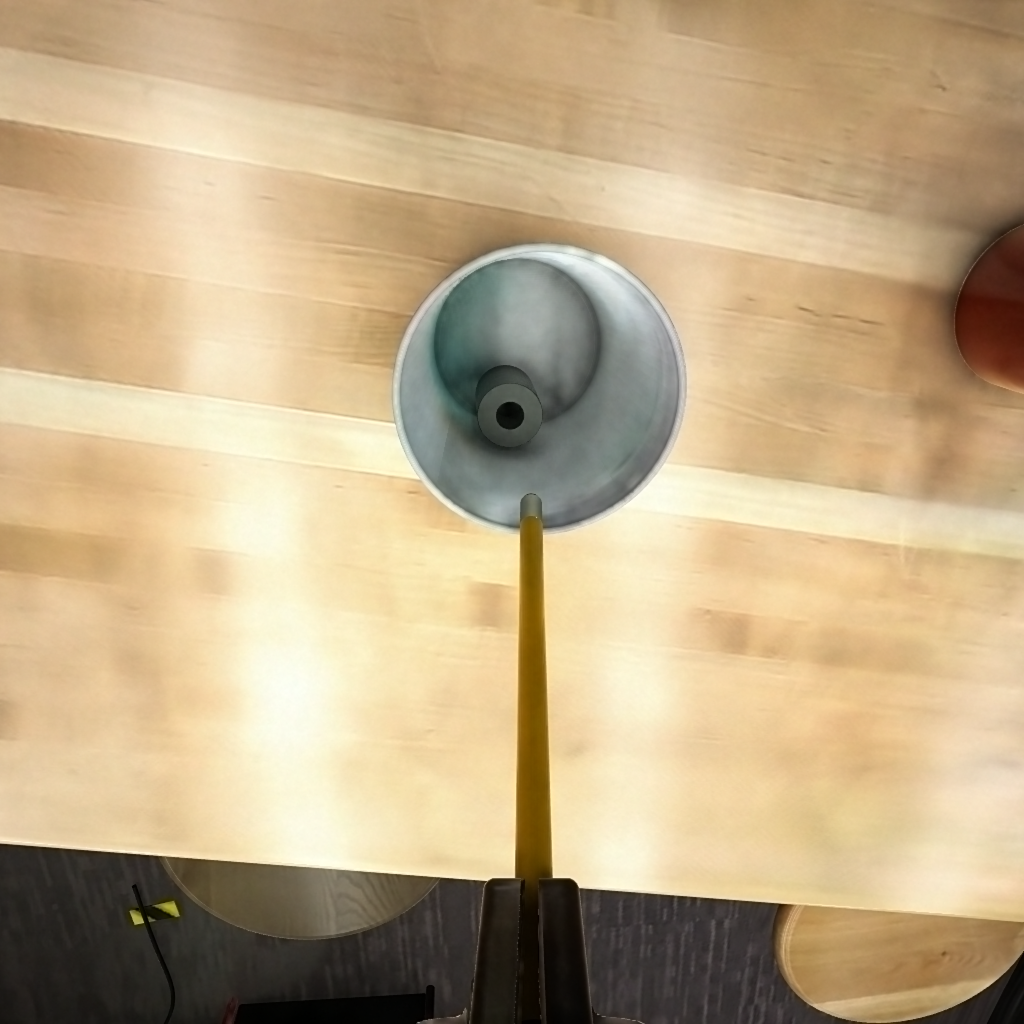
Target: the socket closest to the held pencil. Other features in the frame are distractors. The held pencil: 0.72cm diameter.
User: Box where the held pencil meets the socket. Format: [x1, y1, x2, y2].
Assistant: [440, 360, 630, 550]
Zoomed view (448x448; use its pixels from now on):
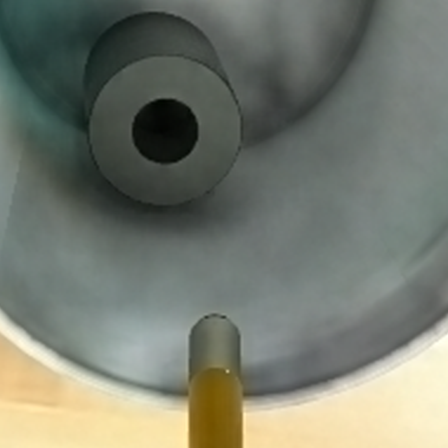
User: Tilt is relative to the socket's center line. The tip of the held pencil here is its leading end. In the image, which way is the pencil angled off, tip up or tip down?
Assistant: Tip up
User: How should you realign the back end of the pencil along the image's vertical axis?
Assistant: Tilt it up
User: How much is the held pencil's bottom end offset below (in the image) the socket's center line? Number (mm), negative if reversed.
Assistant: 8.6
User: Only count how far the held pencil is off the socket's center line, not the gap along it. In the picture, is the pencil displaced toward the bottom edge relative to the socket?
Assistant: Yes
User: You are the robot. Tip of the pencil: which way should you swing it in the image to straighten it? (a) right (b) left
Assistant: b
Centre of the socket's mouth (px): (165, 131)
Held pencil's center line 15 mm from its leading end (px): (215, 390)
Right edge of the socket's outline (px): (199, 130)
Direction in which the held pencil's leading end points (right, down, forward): [0.02, -0.54, 0.84]
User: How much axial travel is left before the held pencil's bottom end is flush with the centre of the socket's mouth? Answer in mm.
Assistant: Unclear when looking along the axis: about 65 to 99 mm. A look from the side would help.
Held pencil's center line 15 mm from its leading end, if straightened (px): (224, 369)
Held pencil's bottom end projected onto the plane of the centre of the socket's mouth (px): (176, 177)
